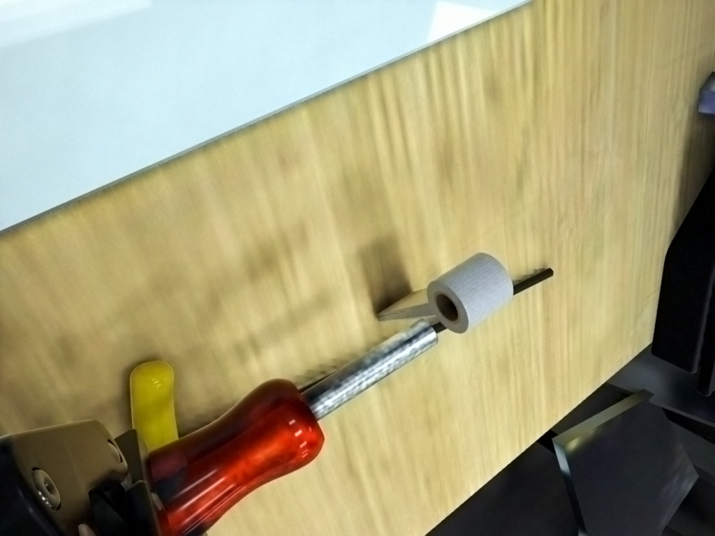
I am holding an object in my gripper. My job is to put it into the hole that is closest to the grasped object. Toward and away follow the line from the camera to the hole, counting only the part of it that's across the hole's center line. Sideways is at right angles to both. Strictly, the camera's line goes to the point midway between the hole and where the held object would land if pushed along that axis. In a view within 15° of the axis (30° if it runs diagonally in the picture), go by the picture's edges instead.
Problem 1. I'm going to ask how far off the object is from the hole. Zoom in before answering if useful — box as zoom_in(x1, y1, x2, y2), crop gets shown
zoom_in(340, 230, 530, 420)
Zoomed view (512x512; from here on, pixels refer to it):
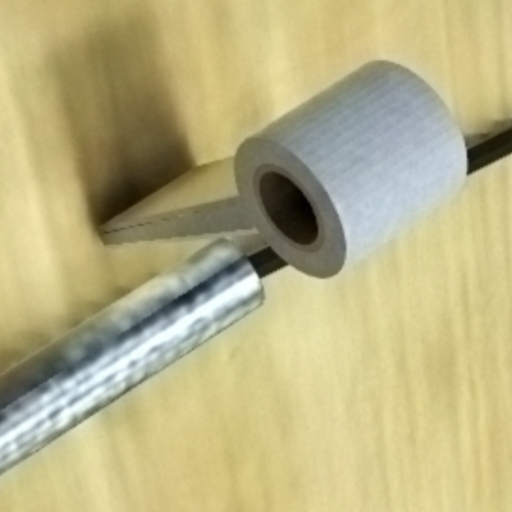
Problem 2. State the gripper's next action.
Swing the object's rear end 7° closer to the camera, pivoting on its leading end. Shift the object 3.3 mm up in the image. Then guide it straight in.
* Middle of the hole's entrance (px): [288, 208]
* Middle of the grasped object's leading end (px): [240, 270]
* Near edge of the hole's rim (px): [305, 196]
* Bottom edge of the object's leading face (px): [262, 304]
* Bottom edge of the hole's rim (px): [312, 243]
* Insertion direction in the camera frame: [0.79, -0.45, 0.41]
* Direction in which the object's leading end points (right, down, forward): [0.83, -0.47, 0.29]
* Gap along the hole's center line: 10.9 mm
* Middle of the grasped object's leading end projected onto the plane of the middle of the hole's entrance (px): [302, 228]
